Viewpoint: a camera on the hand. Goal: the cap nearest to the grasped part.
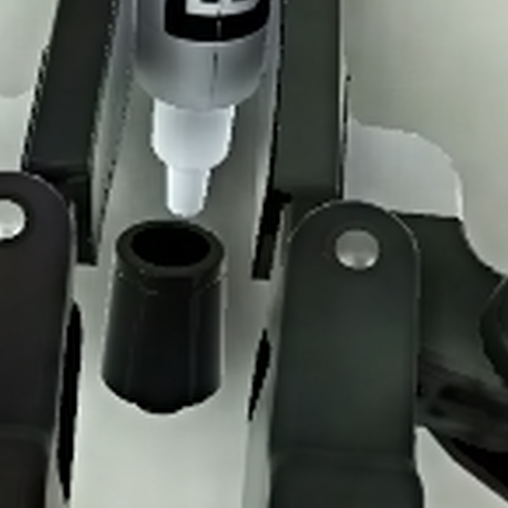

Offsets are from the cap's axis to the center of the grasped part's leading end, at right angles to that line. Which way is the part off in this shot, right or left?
It's off to the right.

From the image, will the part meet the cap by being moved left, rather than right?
Yes

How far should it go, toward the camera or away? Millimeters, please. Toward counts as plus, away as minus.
+6 mm

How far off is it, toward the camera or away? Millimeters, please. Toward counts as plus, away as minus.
-6 mm

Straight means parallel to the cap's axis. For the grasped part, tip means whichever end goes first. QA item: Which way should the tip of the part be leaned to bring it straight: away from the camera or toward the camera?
The tip should be leaned 13° toward the camera.
